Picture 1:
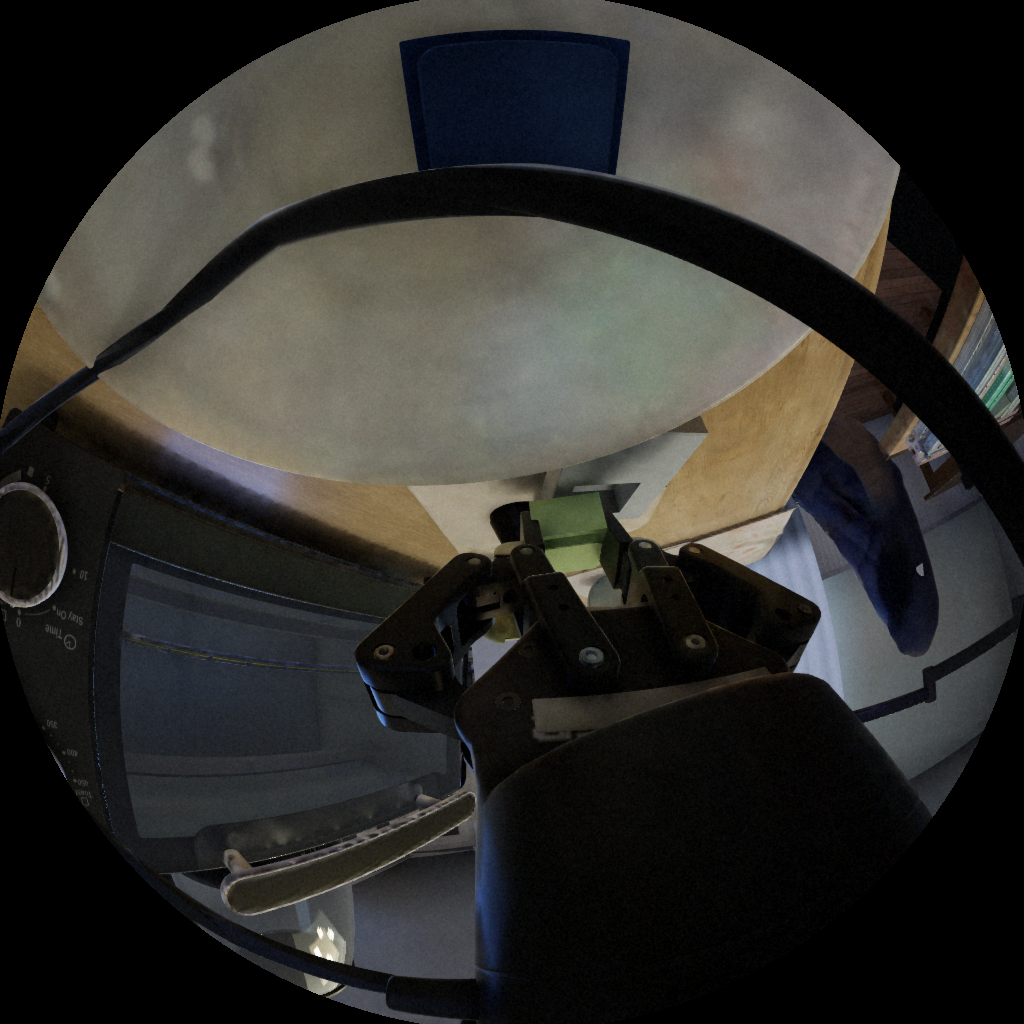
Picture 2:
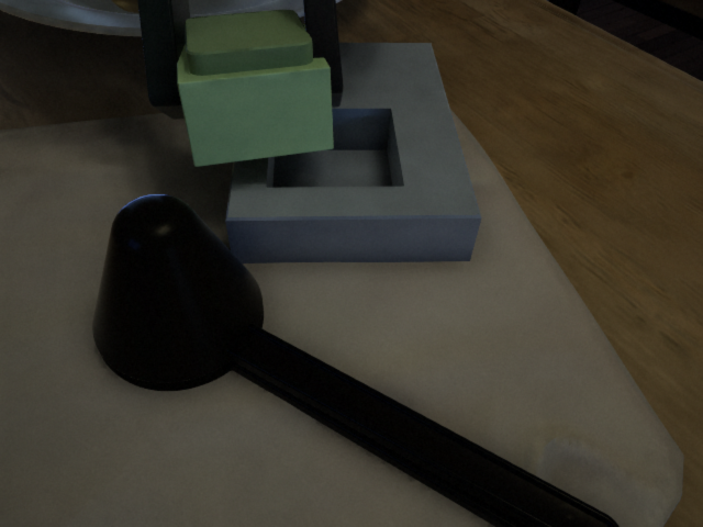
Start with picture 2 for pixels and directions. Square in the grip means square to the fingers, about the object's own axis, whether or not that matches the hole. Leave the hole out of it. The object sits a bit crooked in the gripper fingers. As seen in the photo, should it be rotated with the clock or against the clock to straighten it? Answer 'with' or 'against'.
with
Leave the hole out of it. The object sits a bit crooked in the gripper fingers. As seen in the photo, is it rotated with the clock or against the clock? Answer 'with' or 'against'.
against
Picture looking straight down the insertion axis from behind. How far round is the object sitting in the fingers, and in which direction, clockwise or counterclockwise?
9° counterclockwise
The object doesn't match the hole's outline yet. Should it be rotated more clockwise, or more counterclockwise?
It should be rotated more clockwise.
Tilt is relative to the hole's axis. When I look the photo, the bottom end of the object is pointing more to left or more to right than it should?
right
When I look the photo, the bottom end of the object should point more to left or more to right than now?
left
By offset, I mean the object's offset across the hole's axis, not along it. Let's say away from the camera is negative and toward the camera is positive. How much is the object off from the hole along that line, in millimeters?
+1 mm
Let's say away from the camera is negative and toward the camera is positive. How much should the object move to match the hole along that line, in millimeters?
-1 mm
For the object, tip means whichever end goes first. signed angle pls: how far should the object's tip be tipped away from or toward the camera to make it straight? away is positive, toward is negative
+10°
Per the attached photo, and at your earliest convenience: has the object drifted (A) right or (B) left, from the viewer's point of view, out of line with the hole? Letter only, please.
B
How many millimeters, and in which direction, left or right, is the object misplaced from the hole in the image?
19 mm, left
